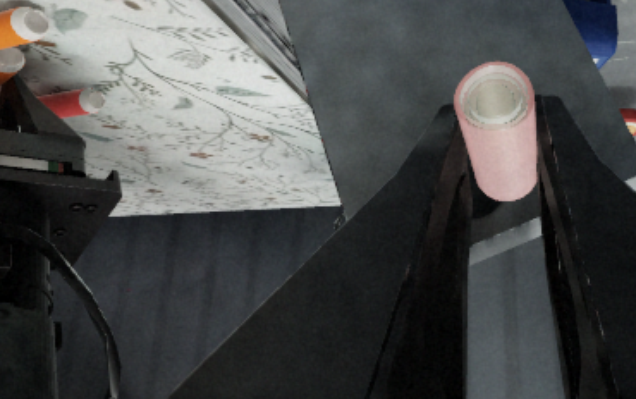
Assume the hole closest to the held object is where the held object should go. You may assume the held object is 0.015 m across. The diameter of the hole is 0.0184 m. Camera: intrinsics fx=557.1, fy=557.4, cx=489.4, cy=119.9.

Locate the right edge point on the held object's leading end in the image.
[538, 170]
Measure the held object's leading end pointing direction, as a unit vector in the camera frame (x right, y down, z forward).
[0.09, 0.48, 0.87]
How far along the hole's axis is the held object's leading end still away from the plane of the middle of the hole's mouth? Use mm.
Unclear when looking along the axis: about 0 to 12 mm. A look from the side would help.
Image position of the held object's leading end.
[506, 171]
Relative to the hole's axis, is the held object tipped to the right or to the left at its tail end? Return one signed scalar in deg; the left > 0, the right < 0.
1
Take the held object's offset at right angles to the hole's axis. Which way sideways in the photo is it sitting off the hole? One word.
right
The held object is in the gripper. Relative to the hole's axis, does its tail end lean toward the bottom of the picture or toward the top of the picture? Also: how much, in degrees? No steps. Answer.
10° up
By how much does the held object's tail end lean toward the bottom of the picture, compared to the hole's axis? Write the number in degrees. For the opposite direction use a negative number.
-10
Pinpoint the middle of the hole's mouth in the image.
[470, 182]
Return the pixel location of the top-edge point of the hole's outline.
[470, 146]
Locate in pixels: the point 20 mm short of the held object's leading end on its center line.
[500, 132]
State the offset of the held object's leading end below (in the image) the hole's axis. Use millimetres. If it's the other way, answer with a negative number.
-1
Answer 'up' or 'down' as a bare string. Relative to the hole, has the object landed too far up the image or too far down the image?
up
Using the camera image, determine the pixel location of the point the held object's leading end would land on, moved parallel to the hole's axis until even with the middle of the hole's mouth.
[507, 177]
